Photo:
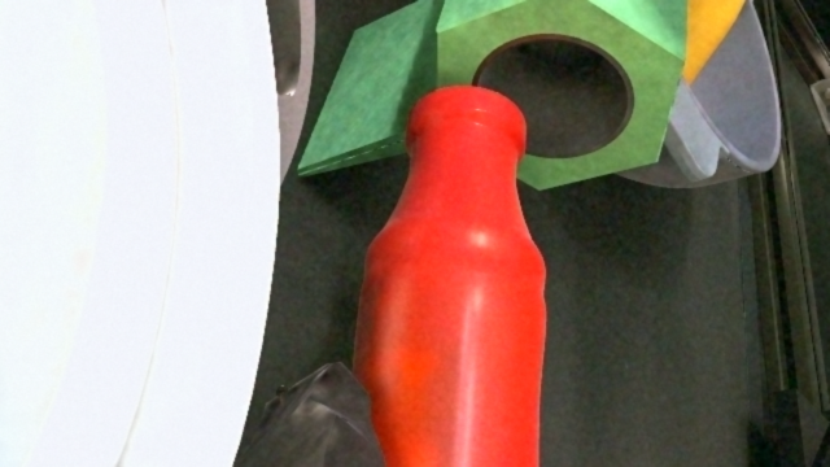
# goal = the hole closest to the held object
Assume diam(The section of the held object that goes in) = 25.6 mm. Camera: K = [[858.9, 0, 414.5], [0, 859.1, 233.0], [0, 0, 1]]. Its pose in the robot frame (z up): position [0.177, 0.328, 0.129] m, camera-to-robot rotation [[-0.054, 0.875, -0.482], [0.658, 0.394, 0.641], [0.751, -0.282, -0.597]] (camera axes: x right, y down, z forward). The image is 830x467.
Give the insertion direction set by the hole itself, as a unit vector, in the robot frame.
[-0.97, 0.24, 0.00]
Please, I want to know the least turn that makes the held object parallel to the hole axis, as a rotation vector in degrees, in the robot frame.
[0, 0, -11]
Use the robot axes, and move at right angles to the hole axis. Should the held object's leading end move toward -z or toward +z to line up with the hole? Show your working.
Move to the right ≈ 14.1 mm, along [0.16, 0.67, 0.72]
Move away from the viewer ≈ -0.9 mm, along [0.17, 0.70, -0.69]
z: 14.1 × 0.72 + -0.9 × -0.69 = 10.8 mm
Answer: +z
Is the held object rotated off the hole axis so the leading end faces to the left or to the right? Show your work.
Leading end at (466, 121)
50 mm back along its center line: (445, 385)
If it were straight, that would be at (406, 357)
The difference has a component of 41.9 px to the right
At about 6.84 px/mm, that's 41.9 / 6.84 = 6.1 mm
Its rear end leans asin(6.1 / 50) = 7° that way, so its leading end points to the left
Answer: left
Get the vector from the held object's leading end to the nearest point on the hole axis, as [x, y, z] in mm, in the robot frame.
[2.2, 8.9, 10.8]
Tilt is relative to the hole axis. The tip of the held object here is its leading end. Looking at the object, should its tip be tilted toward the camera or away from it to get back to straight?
away
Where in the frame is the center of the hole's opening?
(550, 100)
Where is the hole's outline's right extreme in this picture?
(625, 115)
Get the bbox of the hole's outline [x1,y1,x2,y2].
[476, 39, 627, 154]
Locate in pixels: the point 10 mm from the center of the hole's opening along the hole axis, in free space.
(544, 137)
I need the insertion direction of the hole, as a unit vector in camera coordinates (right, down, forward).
[0.21, -0.76, 0.62]
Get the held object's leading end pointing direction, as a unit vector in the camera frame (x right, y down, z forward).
[0.10, -0.85, 0.51]
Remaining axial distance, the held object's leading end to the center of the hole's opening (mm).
8.8 mm
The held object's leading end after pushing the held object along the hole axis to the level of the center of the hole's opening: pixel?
(474, 89)
